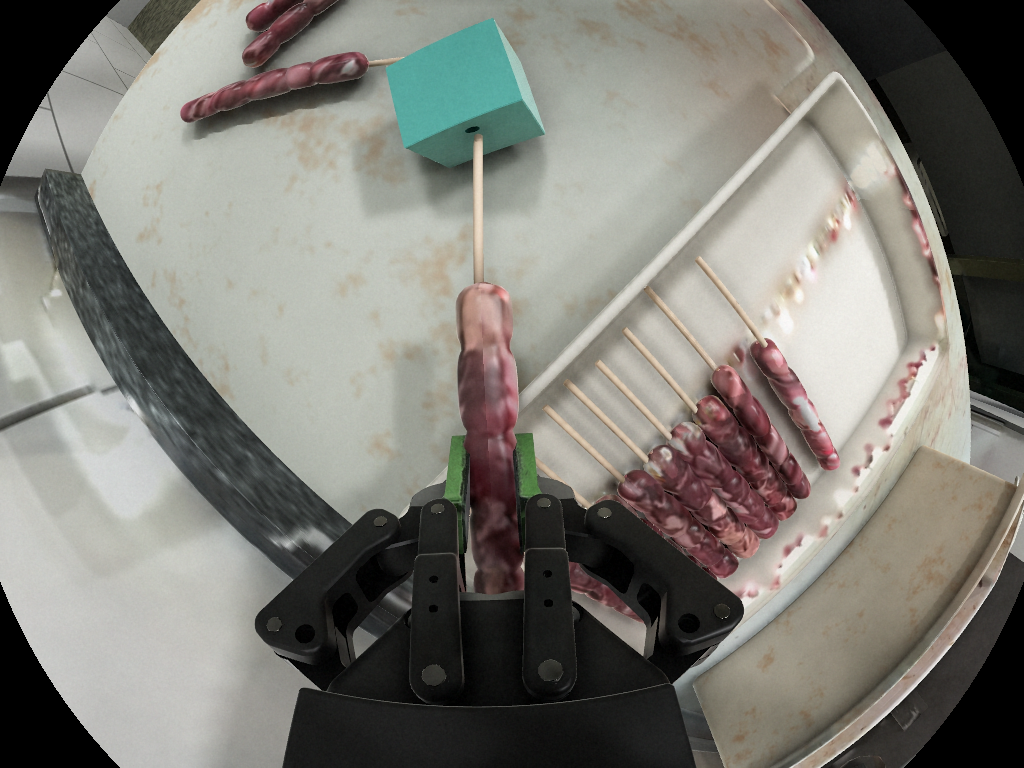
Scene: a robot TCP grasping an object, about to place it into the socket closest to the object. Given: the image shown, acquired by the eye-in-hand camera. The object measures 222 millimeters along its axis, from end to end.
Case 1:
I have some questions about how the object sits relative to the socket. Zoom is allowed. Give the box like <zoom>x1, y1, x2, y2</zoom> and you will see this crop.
<zoom>430, 100, 530, 200</zoom>
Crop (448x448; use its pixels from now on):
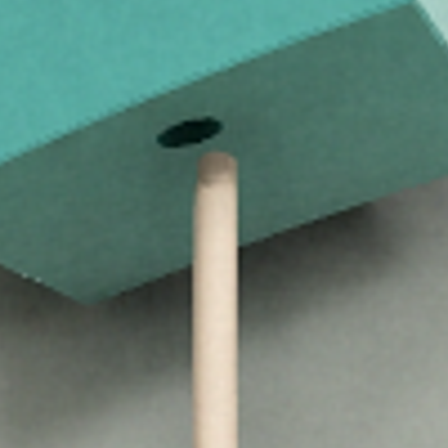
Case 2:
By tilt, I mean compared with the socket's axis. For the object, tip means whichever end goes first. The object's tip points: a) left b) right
b
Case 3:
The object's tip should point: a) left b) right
a
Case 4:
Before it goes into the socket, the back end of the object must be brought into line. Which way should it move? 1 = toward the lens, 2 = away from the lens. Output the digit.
2
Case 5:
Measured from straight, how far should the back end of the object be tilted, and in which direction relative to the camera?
12°, away from the camera
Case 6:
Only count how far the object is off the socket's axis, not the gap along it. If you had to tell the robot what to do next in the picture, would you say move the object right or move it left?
I'd say move it left.
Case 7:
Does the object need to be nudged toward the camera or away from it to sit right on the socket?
Toward it
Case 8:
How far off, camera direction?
2.1 mm too far from the camera.
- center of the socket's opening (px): (189, 133)
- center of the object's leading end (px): (215, 159)
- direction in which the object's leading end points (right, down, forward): [-0.05, -1.00, -0.04]
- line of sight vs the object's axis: 54°
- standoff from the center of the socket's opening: 2.9 mm
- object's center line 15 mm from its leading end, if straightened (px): (251, 284)
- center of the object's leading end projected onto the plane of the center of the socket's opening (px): (208, 136)
